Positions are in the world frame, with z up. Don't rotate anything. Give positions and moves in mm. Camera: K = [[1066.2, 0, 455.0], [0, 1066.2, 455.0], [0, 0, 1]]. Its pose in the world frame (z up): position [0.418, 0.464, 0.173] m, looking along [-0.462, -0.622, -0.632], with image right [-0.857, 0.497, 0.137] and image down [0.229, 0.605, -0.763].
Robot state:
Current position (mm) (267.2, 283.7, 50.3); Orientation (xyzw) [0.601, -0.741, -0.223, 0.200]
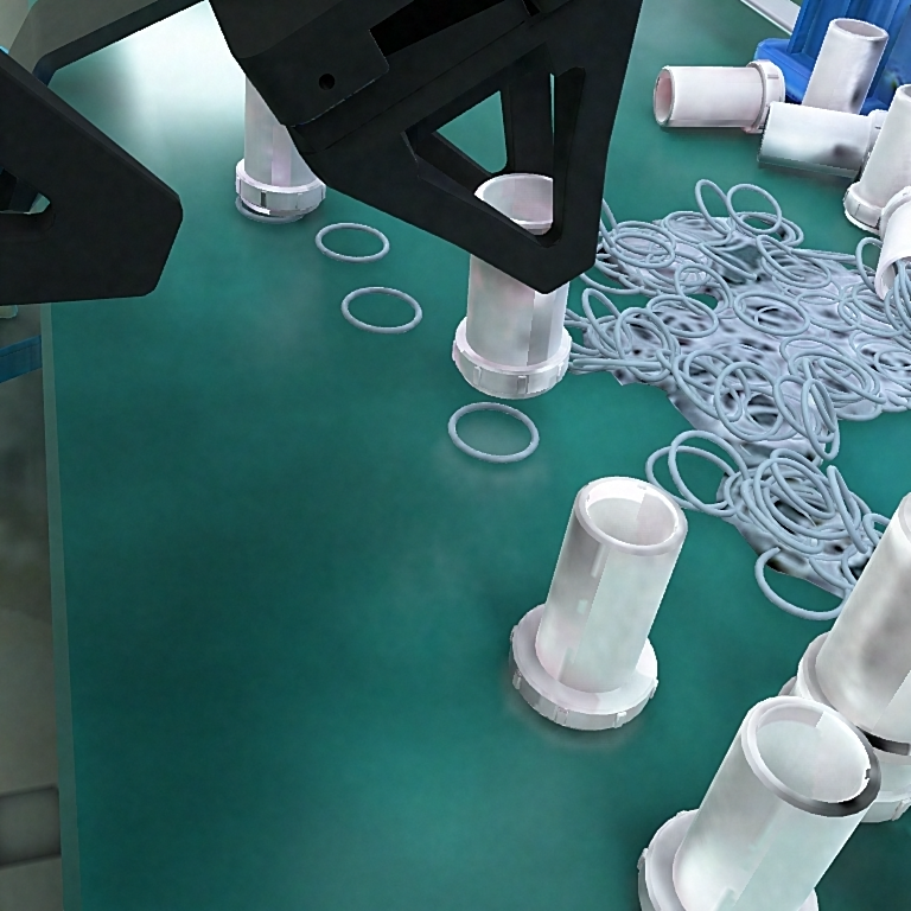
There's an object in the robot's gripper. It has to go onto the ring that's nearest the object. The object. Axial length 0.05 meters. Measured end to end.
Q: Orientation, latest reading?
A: [0.601, -0.741, -0.223, 0.200]
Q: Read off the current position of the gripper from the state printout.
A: (267.2, 283.7, 50.3)
